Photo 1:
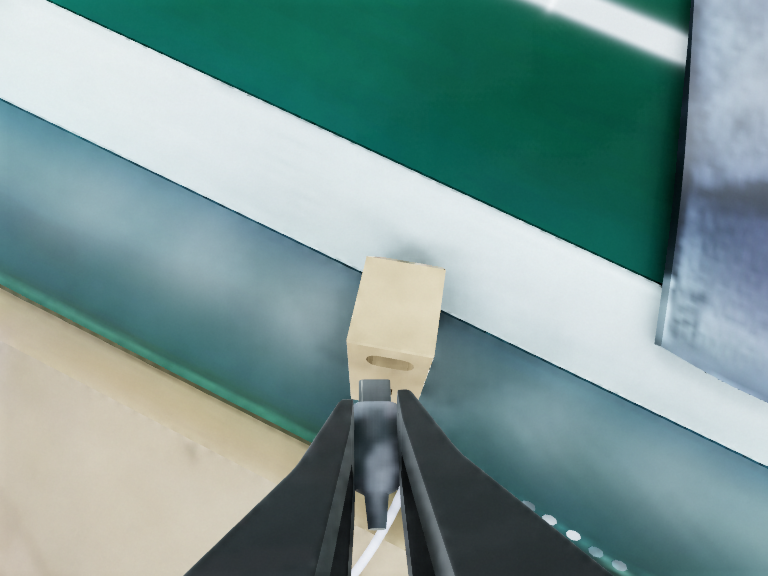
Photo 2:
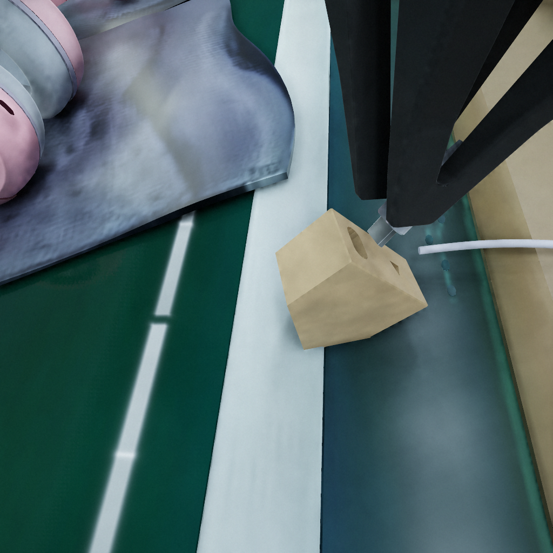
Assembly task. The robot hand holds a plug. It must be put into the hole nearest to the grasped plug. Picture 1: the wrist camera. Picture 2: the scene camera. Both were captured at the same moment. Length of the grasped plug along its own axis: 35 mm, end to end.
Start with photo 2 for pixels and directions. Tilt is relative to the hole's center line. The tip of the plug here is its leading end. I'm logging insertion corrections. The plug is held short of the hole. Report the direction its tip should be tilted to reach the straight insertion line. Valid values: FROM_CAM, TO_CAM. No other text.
FROM_CAM
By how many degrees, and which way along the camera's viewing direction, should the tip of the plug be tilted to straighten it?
4° away from the camera
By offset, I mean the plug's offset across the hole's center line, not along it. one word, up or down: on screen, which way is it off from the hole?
down
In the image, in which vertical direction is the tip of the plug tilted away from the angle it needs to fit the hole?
Down
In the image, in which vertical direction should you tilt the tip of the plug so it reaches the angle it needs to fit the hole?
Up
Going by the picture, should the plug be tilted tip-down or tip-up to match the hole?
tip-up
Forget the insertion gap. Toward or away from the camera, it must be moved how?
Away from the camera
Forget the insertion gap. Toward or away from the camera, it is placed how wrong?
Too much toward the camera
